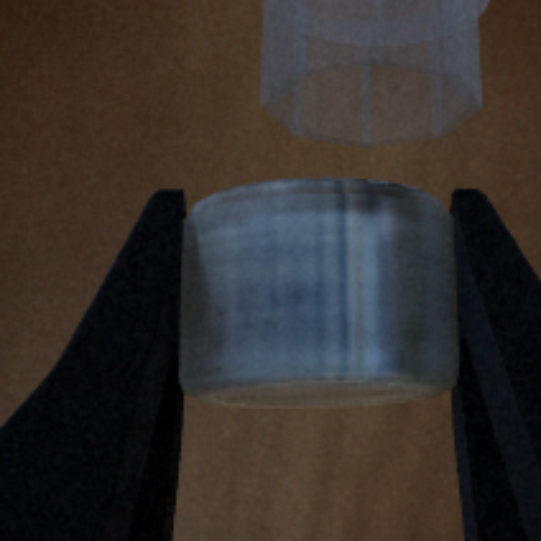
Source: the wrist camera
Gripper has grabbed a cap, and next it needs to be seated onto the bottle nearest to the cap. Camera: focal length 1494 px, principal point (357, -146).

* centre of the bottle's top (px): (371, 106)
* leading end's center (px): (317, 205)
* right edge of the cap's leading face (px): (442, 202)
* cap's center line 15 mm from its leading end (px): (319, 351)
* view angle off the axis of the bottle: 67°
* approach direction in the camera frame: [0.00, -0.84, 0.54]
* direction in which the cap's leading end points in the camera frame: [-0.02, -0.90, 0.44]
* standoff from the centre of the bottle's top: 9.6 mm

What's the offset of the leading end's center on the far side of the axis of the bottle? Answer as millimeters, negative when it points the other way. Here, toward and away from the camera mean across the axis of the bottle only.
4.4

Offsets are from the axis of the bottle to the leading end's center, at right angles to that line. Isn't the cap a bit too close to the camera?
No

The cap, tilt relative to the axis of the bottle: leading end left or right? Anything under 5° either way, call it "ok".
ok

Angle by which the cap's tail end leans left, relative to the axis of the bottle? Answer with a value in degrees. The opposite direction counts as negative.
-1

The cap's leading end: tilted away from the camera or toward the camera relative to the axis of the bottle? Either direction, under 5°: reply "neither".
toward

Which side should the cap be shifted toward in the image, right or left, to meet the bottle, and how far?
Right, 5.8 mm

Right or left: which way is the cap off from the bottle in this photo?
It's off to the left.
